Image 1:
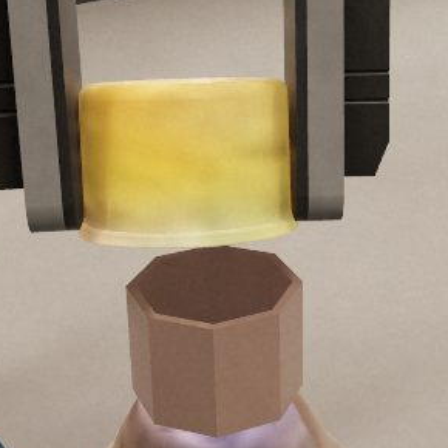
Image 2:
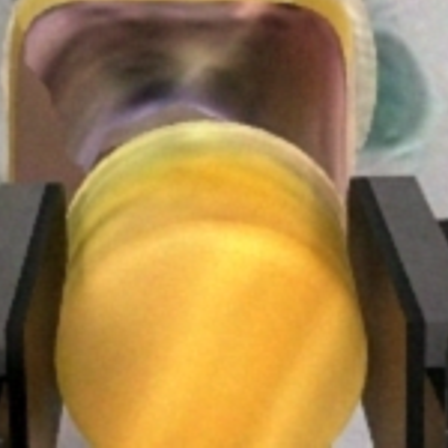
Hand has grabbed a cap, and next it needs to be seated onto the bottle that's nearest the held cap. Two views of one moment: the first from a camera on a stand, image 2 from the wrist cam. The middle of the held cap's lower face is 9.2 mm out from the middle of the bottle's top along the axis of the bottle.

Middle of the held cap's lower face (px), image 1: (189, 230)
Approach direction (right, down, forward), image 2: [0.01, 0.01, 1.00]
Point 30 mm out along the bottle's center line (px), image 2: (173, 302)
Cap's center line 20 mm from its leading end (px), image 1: (183, 96)
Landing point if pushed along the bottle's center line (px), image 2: (206, 235)
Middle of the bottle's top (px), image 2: (176, 234)
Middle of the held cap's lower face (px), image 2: (207, 253)
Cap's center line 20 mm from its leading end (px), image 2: (211, 358)
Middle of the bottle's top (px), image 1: (214, 283)
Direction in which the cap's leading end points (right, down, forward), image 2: [0.00, -0.28, 0.96]
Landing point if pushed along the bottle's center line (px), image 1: (191, 284)
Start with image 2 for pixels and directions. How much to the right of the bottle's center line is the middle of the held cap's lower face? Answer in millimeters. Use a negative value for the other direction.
4
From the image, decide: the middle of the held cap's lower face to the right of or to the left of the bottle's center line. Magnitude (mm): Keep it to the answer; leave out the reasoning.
Right, 4 mm
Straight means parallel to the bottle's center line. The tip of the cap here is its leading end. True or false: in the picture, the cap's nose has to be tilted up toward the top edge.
False
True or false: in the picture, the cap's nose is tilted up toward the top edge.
True
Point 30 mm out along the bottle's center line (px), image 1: (208, 98)
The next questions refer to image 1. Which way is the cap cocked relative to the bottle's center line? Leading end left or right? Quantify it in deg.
0 deg
